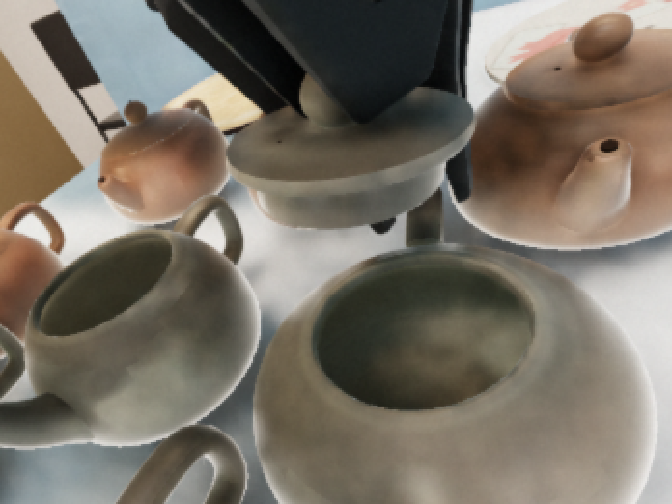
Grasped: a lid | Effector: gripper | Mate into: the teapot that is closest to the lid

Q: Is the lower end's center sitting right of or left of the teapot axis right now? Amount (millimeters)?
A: 7.2 mm left

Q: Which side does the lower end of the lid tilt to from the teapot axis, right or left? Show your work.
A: Lower end at (347, 182)
10 mm back along its center line: (343, 128)
If it were straight, that would be at (336, 131)
The difference has a component of 7.0 px right
At about 5.64 px/mm, that's 7.0 / 5.64 = 1.2 mm
Its tail end leans asin(1.2 / 10) = 7° that way, so its lower end points left
Final answer: Left

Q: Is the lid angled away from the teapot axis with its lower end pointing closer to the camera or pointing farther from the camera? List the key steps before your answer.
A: Lower end at (347, 182)
10 mm back along its center line: (343, 128)
If it were straight, that would be at (336, 131)
The difference has a component of 1.0 px farther from the camera
At about 2.15 px/mm, that's 1.0 / 2.15 = 0.5 mm
Its tail end leans asin(0.5 / 10) = 3° that way, so its lower end points closer to the camera
Final answer: Closer

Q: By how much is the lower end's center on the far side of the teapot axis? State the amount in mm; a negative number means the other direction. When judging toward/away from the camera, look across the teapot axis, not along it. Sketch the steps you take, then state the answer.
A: Lower end at (347, 182), teapot at (412, 320)
Gap along the axis ≈ 19.7 mm
Pushed straight in, it lands at (365, 259)
Its miss has a component of 68.5 px farther from the camera
Scale that way ≈ 3.1 px/mm
Offset = 68.5 / 3.1 = 22.1 mm
Final answer: 22.1
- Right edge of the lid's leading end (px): (442, 167)
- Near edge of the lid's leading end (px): (353, 229)
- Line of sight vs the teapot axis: 43°
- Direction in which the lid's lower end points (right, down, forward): [0.18, 0.69, 0.70]
